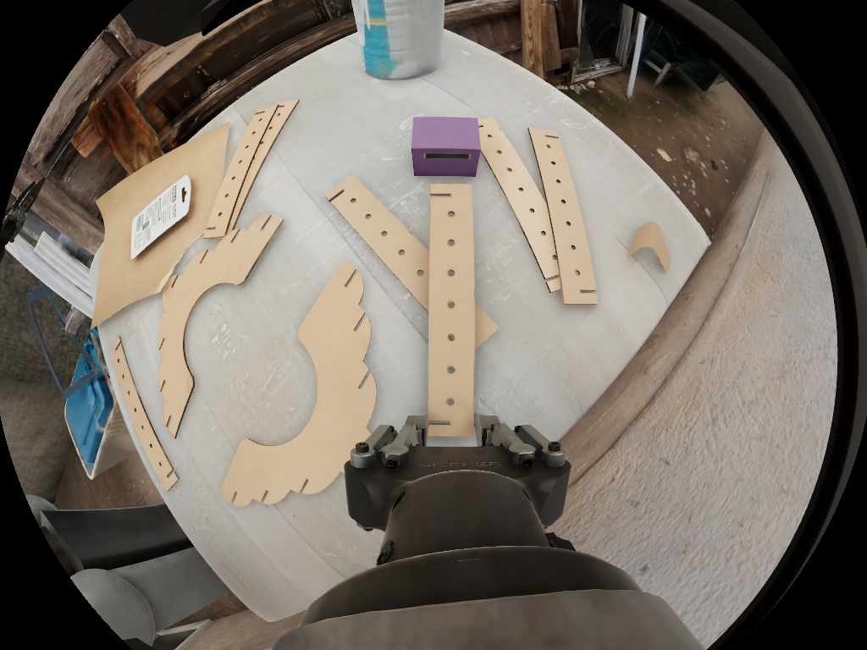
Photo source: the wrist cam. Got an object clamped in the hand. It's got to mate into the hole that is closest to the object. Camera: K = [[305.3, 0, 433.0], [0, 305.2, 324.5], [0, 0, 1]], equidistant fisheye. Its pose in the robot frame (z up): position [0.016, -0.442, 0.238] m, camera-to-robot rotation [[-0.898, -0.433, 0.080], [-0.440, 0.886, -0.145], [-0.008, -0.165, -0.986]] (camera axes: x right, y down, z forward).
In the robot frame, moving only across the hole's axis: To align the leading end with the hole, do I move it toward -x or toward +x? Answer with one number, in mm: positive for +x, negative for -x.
2
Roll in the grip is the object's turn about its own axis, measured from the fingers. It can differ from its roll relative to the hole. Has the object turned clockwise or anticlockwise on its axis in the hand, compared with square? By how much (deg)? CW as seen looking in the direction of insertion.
Anticlockwise, 0.5°
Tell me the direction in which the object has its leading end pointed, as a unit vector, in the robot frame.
[0.43, -0.89, 0.13]
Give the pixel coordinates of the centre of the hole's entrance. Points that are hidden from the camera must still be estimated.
(447, 156)
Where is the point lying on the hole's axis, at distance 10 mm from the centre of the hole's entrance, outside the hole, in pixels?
(447, 164)
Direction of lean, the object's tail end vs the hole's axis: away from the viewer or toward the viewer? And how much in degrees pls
Away, 7.3°
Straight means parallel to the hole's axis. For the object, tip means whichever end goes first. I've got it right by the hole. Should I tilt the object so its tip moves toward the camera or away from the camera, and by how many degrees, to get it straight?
Tip away from the camera, 7.3°
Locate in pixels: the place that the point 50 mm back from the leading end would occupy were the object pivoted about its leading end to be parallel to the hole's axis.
(451, 238)
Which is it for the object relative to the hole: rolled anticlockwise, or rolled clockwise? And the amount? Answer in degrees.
Anticlockwise, 1.3°
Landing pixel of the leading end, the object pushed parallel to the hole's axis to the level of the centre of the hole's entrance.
(450, 155)
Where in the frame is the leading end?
(450, 184)
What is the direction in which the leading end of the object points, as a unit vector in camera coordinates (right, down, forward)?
[0.01, -1.00, 0.04]
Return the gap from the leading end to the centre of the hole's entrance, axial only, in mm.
32 mm
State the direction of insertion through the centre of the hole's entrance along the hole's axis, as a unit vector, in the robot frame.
[0.43, -0.90, 0.00]
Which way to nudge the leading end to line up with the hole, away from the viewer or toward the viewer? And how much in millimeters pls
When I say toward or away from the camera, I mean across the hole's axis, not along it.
0 mm
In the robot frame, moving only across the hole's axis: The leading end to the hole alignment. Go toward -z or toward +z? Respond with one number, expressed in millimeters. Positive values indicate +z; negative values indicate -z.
0
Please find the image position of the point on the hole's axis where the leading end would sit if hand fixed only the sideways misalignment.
(447, 184)
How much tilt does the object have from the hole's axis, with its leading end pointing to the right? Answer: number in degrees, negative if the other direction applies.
0.3
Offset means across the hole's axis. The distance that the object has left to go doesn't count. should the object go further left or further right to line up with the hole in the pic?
further left
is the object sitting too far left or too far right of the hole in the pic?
too far right
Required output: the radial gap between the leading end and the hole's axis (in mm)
2 mm
